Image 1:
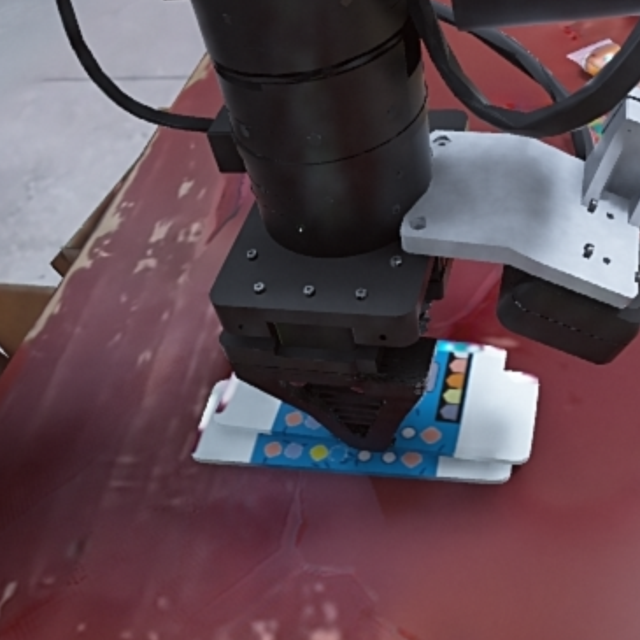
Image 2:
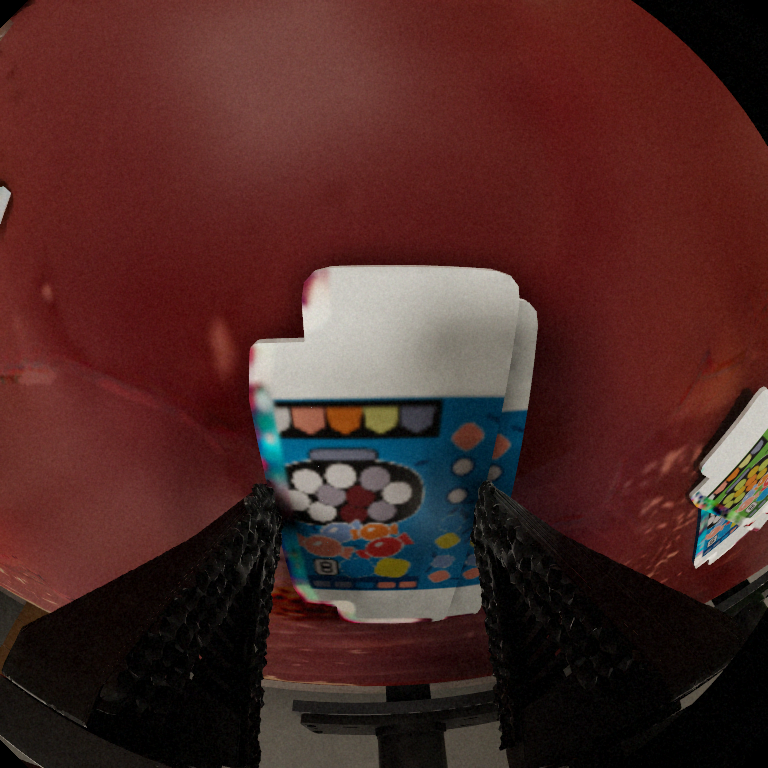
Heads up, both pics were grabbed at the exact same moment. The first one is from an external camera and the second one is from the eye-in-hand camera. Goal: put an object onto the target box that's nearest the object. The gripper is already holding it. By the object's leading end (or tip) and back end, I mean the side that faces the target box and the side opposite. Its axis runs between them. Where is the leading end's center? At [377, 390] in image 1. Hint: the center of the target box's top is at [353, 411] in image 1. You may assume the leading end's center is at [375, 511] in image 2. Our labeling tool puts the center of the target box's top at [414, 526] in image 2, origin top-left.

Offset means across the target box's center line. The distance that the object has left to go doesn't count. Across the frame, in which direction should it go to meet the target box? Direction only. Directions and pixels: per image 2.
right
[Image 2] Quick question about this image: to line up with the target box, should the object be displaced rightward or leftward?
It should be displaced rightward.
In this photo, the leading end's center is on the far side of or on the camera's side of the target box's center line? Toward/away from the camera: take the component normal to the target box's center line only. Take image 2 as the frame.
Camera's side
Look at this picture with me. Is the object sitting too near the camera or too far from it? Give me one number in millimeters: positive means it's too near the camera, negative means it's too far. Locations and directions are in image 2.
+9.0 mm
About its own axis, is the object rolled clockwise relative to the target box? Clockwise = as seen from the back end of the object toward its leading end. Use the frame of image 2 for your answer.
Yes
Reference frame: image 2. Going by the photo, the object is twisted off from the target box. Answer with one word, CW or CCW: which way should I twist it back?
CCW
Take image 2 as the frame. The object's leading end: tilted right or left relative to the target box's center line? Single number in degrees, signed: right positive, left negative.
0
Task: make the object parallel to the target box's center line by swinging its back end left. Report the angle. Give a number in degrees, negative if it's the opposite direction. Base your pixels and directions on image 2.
0
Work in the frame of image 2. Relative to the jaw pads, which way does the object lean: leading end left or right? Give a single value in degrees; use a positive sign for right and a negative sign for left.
0
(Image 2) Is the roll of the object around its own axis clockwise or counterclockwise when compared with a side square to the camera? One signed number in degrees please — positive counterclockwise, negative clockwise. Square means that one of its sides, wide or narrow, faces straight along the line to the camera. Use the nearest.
-1
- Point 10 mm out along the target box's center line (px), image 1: [349, 397]
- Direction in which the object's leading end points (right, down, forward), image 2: [-0.02, -0.44, 0.90]
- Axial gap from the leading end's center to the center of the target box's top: 1.0 mm
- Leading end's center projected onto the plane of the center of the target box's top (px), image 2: [375, 509]
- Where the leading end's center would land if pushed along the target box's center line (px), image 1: [377, 392]
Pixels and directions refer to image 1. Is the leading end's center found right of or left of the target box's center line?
Right
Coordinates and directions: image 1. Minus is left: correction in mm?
-12.1 mm
